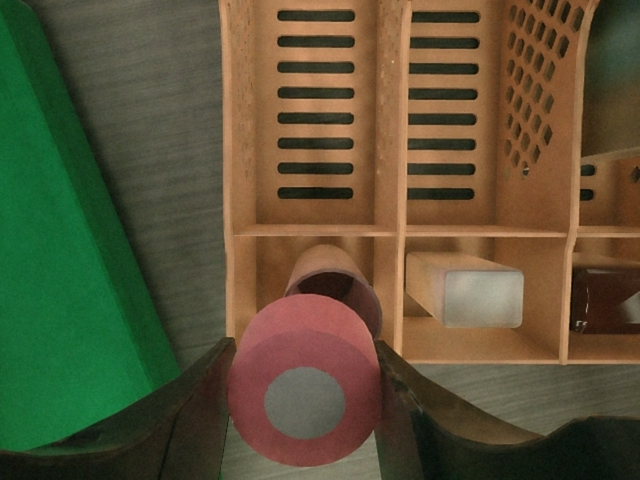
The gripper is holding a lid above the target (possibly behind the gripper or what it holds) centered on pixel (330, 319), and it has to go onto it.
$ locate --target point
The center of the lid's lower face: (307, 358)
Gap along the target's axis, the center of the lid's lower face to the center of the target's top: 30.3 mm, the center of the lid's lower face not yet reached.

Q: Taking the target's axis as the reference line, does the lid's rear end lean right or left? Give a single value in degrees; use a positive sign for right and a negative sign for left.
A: -1
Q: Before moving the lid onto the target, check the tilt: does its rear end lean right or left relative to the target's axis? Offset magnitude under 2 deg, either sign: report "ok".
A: ok
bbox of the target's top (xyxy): [278, 268, 382, 370]
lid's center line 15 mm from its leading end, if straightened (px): (306, 376)
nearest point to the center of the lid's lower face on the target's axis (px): (333, 343)
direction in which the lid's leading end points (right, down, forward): [-0.01, -0.22, 0.98]
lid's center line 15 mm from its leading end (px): (305, 383)
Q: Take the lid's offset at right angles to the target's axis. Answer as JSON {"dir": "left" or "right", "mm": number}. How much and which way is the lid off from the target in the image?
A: {"dir": "left", "mm": 8.8}
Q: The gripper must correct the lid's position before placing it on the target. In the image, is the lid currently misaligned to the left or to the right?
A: To the left
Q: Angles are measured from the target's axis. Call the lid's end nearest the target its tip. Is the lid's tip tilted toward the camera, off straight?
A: Yes.
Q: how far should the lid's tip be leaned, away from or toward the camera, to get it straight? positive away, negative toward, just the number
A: +9°
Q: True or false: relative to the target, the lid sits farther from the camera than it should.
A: True
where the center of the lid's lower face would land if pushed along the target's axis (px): (308, 331)
